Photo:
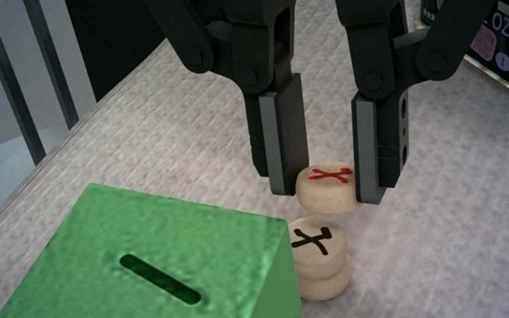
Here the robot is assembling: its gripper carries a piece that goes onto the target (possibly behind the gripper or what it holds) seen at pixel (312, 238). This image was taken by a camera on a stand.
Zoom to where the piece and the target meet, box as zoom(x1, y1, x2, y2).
zoom(230, 148, 400, 318)
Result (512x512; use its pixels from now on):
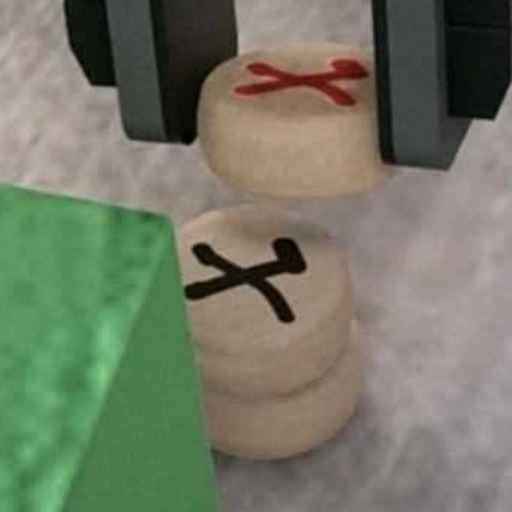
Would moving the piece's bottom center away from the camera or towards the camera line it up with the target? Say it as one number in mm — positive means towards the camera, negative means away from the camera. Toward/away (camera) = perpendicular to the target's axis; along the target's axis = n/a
1.6
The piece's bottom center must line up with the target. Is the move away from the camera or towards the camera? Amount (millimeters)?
towards, 1.6 mm
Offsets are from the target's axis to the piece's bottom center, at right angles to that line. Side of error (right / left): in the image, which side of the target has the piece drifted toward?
Right
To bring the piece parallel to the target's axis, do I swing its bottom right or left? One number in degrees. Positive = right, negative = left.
1
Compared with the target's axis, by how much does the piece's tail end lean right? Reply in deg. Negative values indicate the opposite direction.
1
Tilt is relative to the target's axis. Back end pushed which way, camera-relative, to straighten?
Toward the camera.
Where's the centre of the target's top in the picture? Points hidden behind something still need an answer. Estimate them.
(247, 271)
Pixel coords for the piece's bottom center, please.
(308, 160)
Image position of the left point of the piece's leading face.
(204, 165)
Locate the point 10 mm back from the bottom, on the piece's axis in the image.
(305, 78)
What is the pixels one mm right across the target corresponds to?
8.5
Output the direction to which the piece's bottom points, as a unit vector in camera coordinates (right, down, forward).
[0.08, 0.93, 0.36]
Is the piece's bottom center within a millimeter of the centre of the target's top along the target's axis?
no
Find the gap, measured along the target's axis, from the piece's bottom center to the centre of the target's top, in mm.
16.1 mm
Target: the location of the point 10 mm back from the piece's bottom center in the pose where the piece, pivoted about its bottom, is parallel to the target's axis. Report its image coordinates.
(304, 96)
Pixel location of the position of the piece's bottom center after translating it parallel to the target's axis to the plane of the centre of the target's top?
(314, 256)
